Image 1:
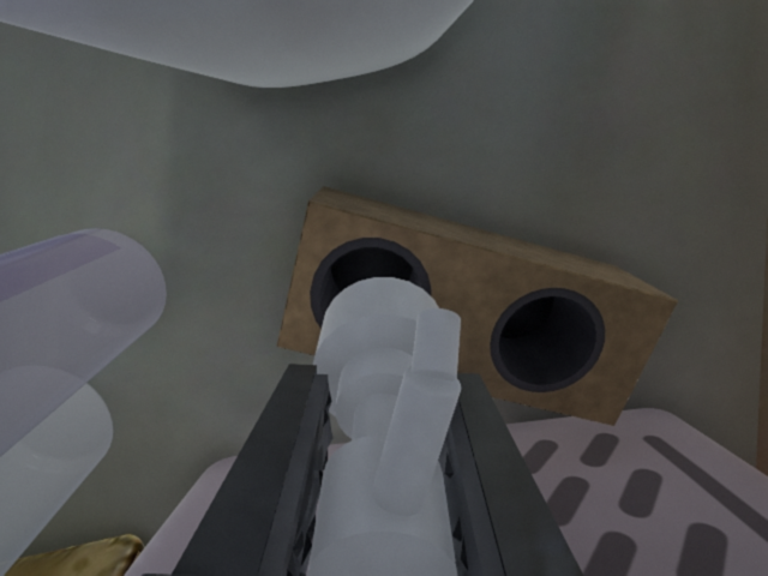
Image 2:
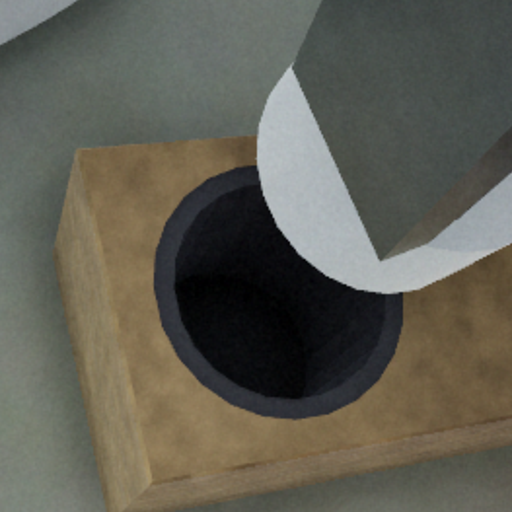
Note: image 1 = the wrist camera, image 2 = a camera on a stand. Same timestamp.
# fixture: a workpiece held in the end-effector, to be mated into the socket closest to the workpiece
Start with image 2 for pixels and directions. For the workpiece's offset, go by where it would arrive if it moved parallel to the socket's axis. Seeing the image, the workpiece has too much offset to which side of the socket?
The right
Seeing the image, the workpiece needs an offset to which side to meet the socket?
The left
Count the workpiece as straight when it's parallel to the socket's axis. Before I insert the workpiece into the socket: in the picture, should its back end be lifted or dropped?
Lifted
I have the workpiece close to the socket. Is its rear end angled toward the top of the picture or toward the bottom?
Bottom
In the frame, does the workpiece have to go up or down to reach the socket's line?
It has to go down in the frame.
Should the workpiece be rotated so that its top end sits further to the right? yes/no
no
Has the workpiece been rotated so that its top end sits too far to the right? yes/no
yes
